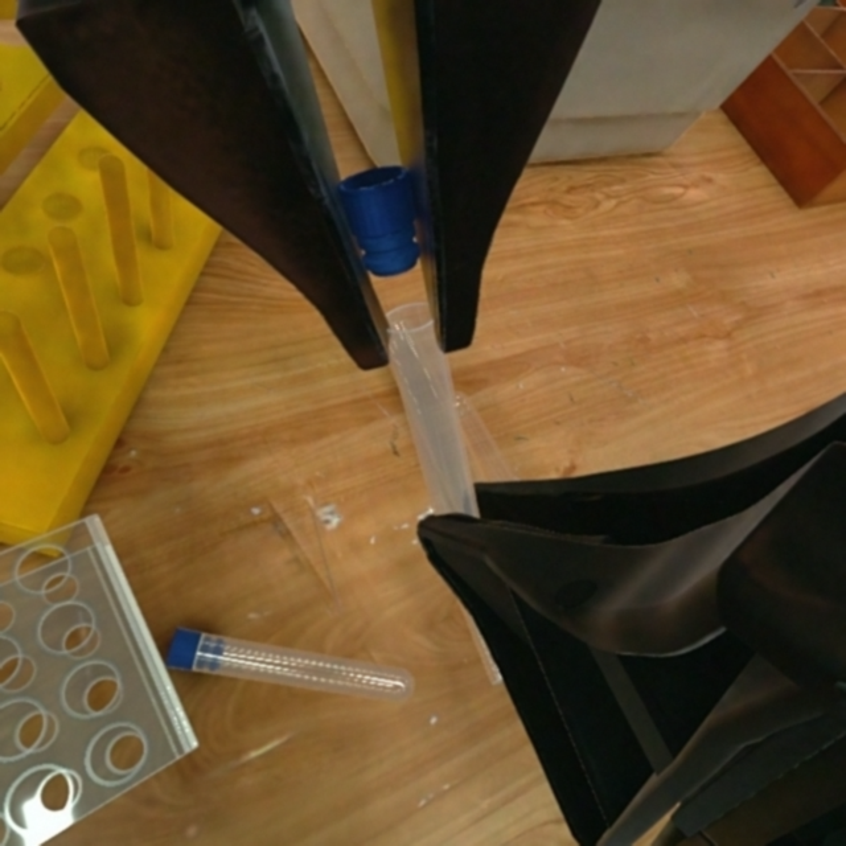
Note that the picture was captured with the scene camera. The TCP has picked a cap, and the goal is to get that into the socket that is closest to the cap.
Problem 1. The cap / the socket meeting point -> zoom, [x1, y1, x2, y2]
[310, 180, 600, 470]
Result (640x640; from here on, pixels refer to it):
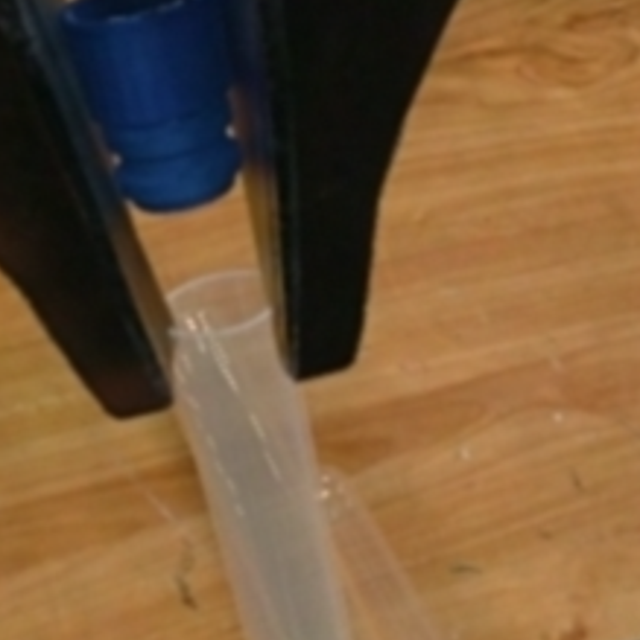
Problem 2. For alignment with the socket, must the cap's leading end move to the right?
Yes
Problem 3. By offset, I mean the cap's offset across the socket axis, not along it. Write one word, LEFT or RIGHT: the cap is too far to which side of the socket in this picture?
LEFT
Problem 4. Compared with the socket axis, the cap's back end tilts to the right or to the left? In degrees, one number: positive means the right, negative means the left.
0
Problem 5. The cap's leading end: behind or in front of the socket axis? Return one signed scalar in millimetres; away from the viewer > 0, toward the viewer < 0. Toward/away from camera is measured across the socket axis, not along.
-2.7
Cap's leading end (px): (184, 190)
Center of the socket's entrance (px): (218, 302)
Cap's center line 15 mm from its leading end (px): (141, 16)
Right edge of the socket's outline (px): (278, 287)
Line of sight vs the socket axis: 64°
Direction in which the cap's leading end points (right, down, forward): [0.20, 0.78, 0.59]
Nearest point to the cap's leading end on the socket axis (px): (188, 178)
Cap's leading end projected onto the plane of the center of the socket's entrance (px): (215, 316)
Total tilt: 0°
